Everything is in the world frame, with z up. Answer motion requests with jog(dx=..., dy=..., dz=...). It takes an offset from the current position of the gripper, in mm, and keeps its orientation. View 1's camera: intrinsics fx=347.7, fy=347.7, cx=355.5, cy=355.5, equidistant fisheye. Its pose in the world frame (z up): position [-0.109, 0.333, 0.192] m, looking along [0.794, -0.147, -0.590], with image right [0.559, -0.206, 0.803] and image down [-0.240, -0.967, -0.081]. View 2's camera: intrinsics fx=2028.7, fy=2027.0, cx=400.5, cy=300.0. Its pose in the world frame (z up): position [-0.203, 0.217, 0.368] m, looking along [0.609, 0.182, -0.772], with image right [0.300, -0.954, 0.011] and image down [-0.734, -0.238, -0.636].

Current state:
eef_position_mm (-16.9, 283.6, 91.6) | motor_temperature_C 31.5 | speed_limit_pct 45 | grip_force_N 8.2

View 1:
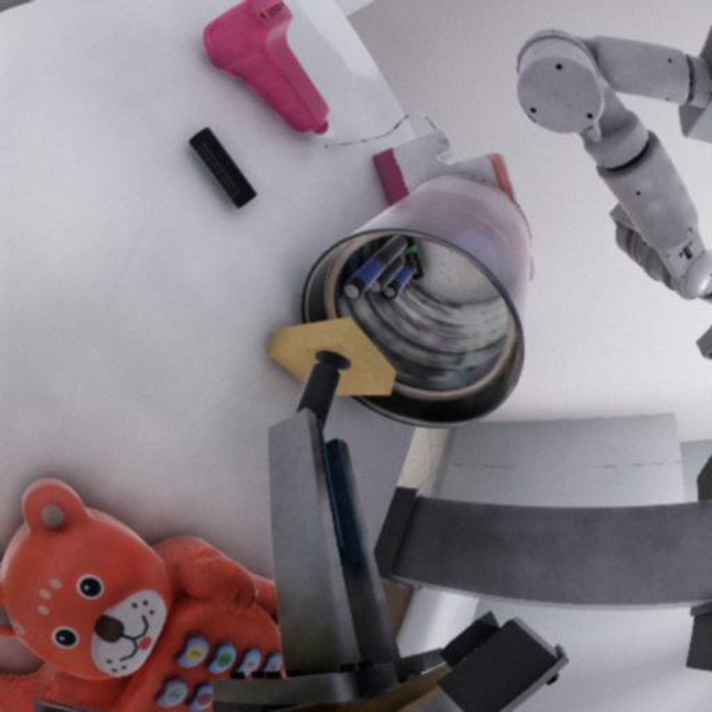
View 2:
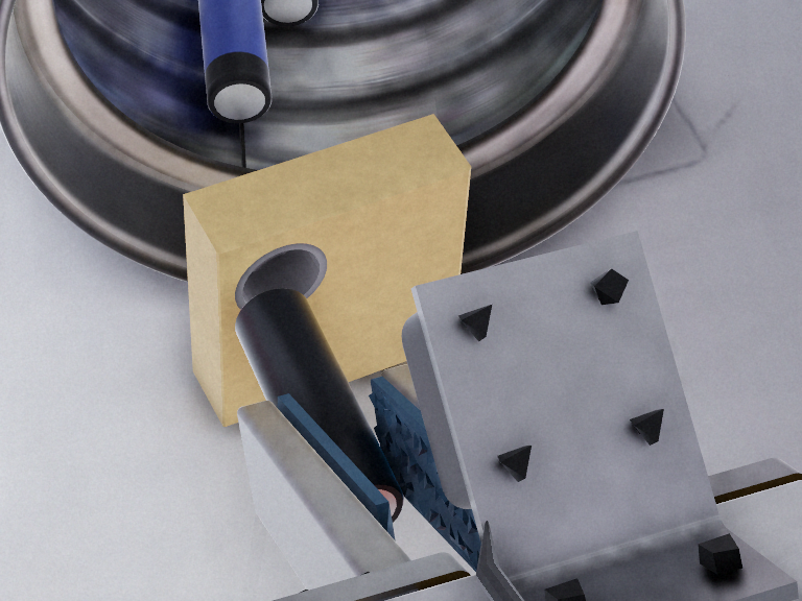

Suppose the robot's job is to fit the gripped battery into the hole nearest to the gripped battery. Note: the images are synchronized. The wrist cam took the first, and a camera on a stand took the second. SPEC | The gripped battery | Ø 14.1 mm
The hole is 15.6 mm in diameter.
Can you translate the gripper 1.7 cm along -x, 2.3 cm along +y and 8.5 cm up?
jog(dx=-17.0, dy=23.0, dz=85.0)
